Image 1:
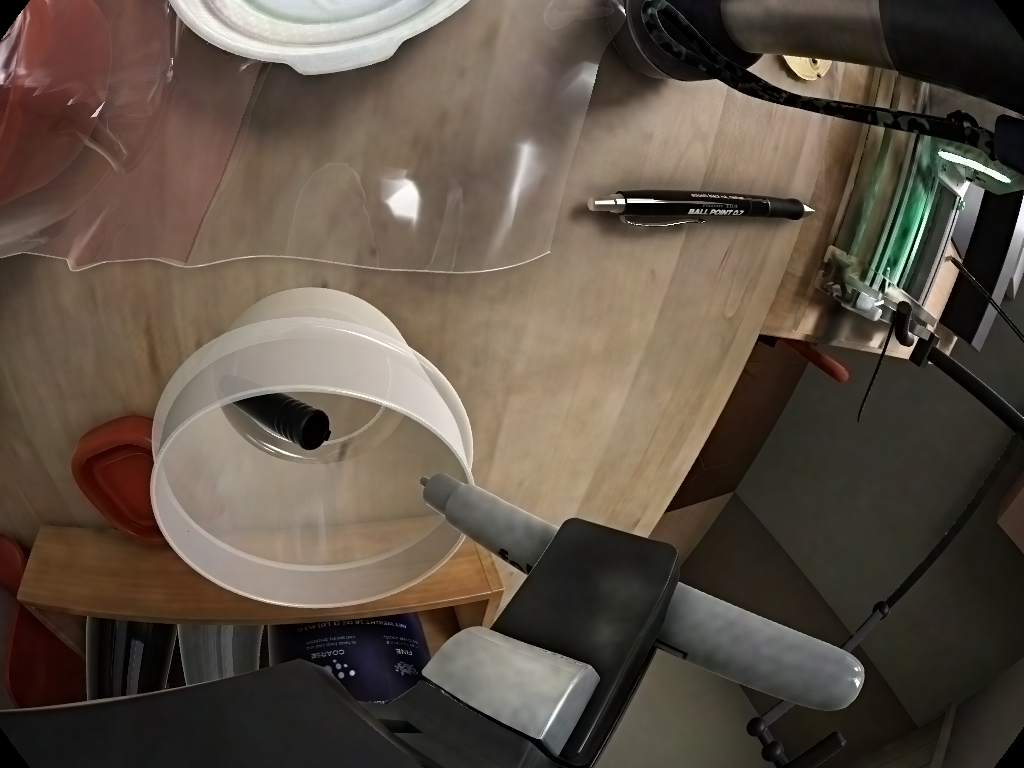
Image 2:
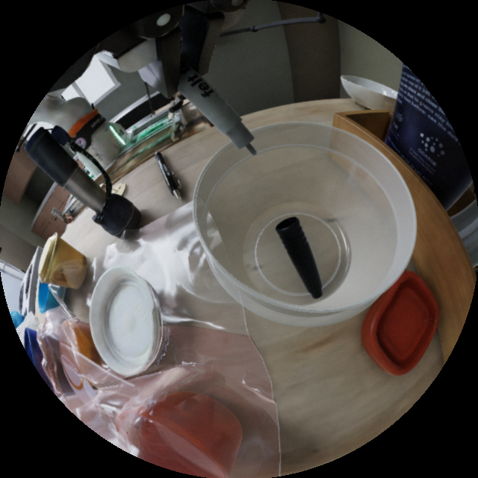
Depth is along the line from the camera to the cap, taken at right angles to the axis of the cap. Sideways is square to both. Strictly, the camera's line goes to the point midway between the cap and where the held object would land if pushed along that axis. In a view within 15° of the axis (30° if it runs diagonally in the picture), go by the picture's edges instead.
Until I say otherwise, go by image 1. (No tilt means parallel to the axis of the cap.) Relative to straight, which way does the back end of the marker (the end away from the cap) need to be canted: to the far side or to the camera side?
Far side
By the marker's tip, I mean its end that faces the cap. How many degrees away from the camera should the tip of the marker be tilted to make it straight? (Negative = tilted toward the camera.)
-22°
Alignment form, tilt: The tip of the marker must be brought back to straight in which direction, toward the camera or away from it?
The tip must be brought back 22° toward the camera.
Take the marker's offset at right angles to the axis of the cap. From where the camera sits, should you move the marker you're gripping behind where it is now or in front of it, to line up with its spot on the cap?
In front
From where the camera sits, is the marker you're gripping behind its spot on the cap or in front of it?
Behind
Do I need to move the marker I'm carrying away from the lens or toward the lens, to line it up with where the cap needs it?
I need to move it toward the lens.
